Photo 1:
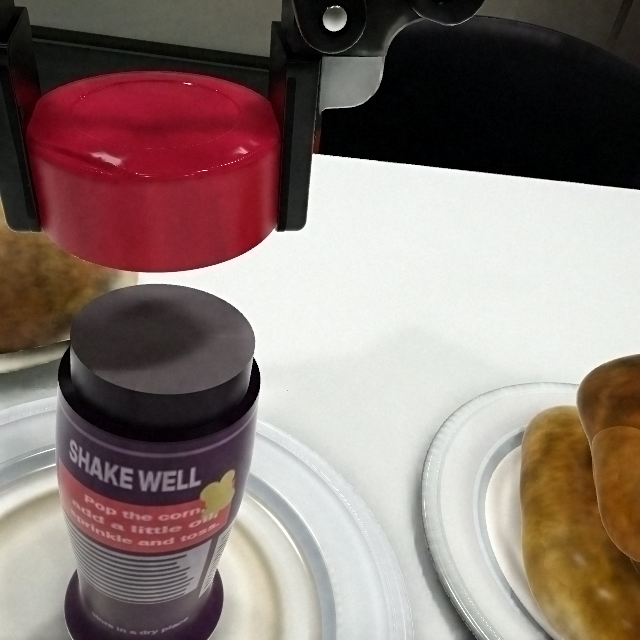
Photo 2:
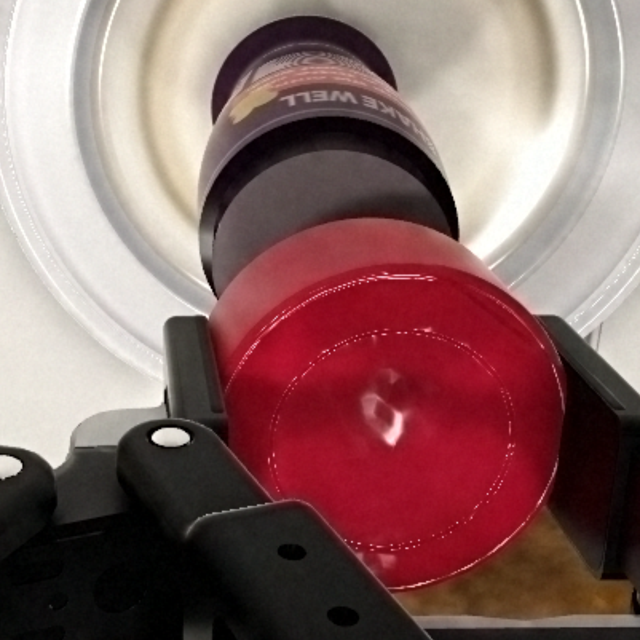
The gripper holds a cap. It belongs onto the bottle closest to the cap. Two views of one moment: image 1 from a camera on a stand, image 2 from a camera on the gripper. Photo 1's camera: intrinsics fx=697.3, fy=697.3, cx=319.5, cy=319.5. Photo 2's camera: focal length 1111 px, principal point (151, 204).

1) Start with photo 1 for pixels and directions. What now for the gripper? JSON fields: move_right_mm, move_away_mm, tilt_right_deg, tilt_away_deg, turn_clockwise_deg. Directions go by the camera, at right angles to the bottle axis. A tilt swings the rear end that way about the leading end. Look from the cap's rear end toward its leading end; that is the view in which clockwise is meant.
{"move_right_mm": 2.3, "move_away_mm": -4.6, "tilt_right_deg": 6, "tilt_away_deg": 3, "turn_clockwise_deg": 0}
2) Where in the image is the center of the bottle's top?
(165, 333)
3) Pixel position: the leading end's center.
(163, 206)
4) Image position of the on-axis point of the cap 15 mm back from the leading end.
(158, 140)
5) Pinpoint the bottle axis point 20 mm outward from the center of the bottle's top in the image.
(170, 259)
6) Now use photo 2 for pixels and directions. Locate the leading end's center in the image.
(358, 373)
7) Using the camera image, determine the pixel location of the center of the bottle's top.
(331, 265)
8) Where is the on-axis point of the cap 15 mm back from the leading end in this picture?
(381, 421)
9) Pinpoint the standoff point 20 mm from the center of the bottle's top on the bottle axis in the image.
(340, 314)
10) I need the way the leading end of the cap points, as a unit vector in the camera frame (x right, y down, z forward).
[-0.03, -0.30, 0.95]
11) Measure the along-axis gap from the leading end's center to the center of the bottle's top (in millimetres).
30.3
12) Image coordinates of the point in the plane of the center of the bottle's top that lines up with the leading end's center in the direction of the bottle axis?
(342, 289)
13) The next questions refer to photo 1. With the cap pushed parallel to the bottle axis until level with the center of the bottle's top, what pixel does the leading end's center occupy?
(156, 321)
